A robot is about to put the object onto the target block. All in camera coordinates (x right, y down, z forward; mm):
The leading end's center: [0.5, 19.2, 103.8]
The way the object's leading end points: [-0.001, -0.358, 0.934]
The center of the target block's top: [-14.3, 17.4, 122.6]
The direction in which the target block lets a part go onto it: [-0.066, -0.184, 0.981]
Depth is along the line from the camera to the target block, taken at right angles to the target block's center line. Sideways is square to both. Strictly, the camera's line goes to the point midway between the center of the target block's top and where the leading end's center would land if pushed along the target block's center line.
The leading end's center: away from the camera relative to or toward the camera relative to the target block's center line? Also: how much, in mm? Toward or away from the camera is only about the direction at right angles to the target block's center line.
toward, 1.6 mm
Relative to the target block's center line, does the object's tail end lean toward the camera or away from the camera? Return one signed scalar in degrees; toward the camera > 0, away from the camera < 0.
-10
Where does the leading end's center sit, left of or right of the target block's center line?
right
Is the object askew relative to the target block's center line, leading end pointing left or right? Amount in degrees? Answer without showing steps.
right, 4°
